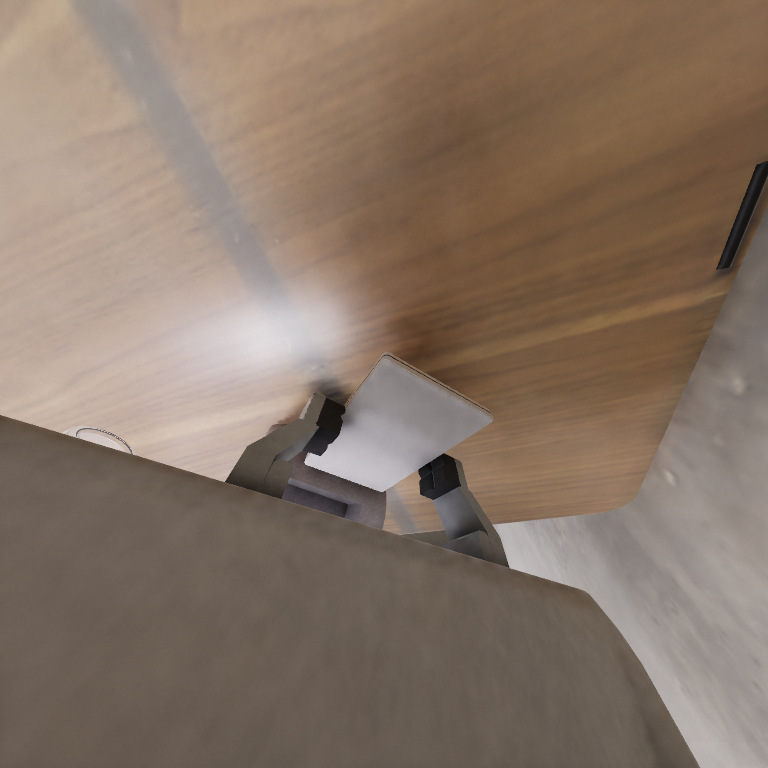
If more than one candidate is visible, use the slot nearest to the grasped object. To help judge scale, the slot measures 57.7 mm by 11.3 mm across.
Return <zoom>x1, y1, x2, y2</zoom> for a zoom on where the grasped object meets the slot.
<zoom>190, 300, 510, 620</zoom>
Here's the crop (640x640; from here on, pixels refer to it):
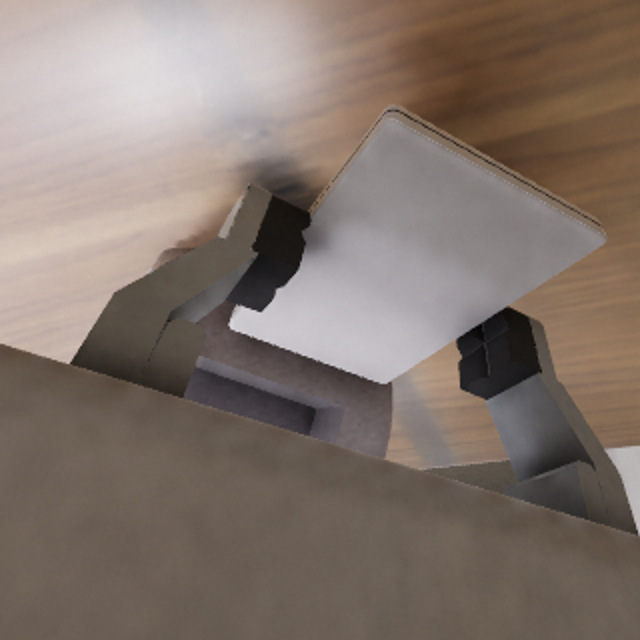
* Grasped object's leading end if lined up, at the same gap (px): [256, 395]

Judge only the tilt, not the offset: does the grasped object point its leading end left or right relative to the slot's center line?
Left

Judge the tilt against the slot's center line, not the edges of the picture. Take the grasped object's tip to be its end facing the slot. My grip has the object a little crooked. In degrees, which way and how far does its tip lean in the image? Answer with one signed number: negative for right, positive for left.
10°

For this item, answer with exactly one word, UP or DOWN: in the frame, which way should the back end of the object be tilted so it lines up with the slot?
DOWN

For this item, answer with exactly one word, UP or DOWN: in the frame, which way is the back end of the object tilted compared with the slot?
UP
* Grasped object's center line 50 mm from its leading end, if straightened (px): [383, 319]
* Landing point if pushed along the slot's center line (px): [301, 353]

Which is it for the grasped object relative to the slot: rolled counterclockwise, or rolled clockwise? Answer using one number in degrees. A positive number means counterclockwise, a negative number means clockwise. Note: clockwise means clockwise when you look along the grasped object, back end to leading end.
2

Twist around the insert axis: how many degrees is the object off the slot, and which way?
2°, counterclockwise
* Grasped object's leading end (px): [309, 350]
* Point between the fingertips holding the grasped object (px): [393, 267]

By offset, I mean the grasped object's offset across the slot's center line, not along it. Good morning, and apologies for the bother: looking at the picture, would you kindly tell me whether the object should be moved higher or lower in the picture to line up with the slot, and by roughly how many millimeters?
Lower, by 12.1 mm

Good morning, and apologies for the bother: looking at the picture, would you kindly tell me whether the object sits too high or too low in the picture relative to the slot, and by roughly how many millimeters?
Too high, by 12.1 mm
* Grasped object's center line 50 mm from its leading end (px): [411, 261]
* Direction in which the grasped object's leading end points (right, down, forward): [-0.57, 0.63, 0.53]
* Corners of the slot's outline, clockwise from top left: [159, 341], [345, 406], [334, 448], [136, 384]
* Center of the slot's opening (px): [249, 396]

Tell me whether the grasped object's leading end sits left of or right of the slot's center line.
Right

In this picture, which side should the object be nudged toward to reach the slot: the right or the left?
It should be nudged toward the left.
